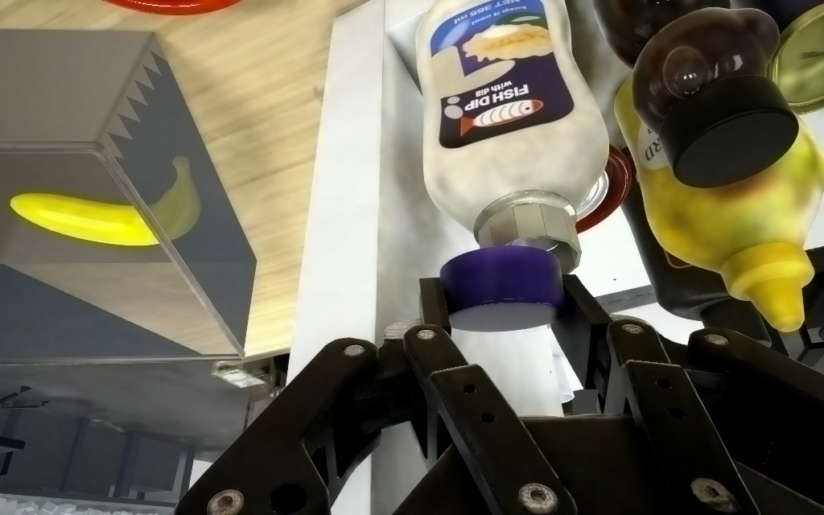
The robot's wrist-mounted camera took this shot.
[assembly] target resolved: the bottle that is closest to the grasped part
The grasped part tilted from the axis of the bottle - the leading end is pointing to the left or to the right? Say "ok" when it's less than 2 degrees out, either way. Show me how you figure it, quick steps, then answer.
Leading end at (497, 268)
10 mm back along its center line: (500, 296)
If it were straight, that would be at (501, 294)
The difference has a component of 1.5 px to the left
At about 3.06 px/mm, that's 1.5 / 3.06 = 0.5 mm
Its rear end leans asin(0.5 / 10) = 3° that way, so its leading end points to the right
Final answer: Right

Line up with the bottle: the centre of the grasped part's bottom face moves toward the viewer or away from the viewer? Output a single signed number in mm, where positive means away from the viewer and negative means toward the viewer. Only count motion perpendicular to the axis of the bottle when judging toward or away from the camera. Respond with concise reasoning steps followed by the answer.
Leading end at (497, 268), bottle at (530, 264)
Gap along the axis ≈ 7.7 mm
Pushed straight on, it lands at (494, 249)
Its miss has a component of 20.6 px toward the viewer
Scale that way ≈ 1.48 px/mm
Offset = 20.6 / 1.48 = 13.9 mm
Final answer: 13.9

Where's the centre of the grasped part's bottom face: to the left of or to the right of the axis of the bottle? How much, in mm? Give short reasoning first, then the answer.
Leading end at (497, 268), bottle at (530, 264)
Gap along the axis ≈ 7.7 mm
Pushed straight on, it lands at (494, 249)
Its miss has a component of 33.0 px to the left
Scale that way ≈ 2.85 px/mm
Offset = 33.0 / 2.85 = 11.6 mm
Final answer: Left, 11.6 mm

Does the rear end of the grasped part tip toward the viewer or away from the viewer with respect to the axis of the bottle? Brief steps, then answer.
If it were straight, the grasped part would be seen about 59° from end-on
It's seen about 71° from end-on
Its rear end leans 71 - 59 = 12° away from the viewer, so its leading end points toward the viewer
Final answer: Away
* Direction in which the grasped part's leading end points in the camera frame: [-0.03, -0.93, 0.36]
